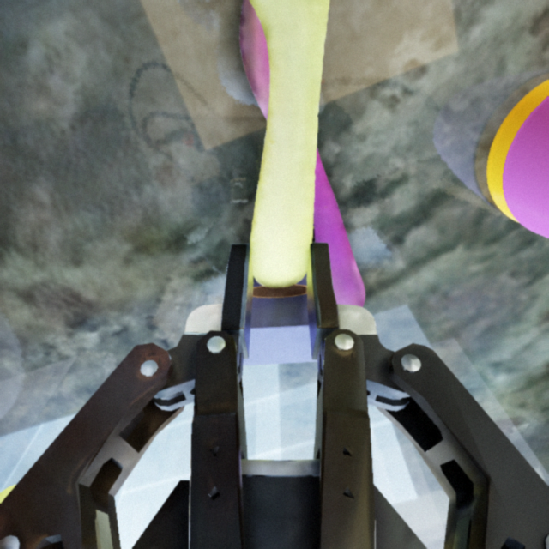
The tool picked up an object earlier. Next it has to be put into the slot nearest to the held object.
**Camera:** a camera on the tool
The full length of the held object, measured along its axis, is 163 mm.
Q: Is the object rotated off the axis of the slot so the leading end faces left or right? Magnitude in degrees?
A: Right, 1°
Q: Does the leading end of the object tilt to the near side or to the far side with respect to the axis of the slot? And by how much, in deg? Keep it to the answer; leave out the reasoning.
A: Near side, 4°
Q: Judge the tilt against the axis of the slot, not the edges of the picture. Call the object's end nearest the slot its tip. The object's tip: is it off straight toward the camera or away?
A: Toward, by 4°.
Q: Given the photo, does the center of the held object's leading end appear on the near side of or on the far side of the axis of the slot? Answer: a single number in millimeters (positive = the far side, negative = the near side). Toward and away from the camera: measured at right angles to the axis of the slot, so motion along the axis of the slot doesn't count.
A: -0.1
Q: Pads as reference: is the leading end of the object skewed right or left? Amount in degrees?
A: Left, 1°
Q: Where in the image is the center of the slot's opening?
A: (278, 290)
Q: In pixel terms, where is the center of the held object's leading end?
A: (278, 286)
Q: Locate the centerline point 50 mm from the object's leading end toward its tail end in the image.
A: (283, 193)
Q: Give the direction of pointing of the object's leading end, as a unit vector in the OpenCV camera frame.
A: [-0.02, 0.61, 0.79]
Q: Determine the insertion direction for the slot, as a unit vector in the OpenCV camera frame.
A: [-0.04, 0.55, 0.83]
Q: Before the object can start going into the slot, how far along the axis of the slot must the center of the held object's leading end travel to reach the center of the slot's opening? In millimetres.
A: 3.4 mm
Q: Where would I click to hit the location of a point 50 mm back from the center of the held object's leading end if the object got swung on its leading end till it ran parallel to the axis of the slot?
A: (286, 201)
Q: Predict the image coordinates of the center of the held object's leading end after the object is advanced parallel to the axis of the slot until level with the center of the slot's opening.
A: (278, 290)
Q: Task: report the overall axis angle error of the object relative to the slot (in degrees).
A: 4°
